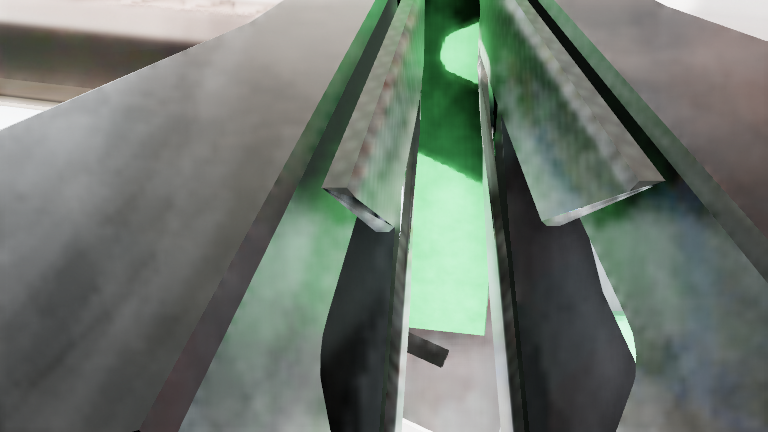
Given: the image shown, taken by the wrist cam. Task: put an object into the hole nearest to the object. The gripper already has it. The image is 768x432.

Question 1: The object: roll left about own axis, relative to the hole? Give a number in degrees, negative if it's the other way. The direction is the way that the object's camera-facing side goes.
-13

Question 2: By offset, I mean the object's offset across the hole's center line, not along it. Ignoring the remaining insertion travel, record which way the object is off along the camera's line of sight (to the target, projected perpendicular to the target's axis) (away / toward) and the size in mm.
Toward, 1.5 mm

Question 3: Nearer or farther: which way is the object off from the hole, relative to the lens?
Nearer

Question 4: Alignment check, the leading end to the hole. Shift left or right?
left

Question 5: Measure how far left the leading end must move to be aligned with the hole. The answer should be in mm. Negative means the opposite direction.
3.9

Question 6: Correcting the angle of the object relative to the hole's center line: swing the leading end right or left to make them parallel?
left

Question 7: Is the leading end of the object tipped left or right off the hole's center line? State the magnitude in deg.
right, 13 degrees

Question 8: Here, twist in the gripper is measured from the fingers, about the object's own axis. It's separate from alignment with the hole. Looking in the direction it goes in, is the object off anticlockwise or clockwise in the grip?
clockwise

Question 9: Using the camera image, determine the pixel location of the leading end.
[447, 324]

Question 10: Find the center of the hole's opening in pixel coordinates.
[410, 343]

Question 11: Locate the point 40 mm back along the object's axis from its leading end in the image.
[453, 89]

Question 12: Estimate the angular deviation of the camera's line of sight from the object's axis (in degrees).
39 degrees

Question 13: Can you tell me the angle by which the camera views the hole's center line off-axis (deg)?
36 degrees

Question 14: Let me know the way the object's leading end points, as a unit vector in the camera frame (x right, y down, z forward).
[0.04, 0.73, 0.69]

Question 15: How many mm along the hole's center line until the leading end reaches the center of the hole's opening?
9.6 mm

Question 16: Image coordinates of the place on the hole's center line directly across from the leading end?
[424, 306]

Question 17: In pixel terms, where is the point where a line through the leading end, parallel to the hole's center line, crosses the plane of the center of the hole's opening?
[431, 360]
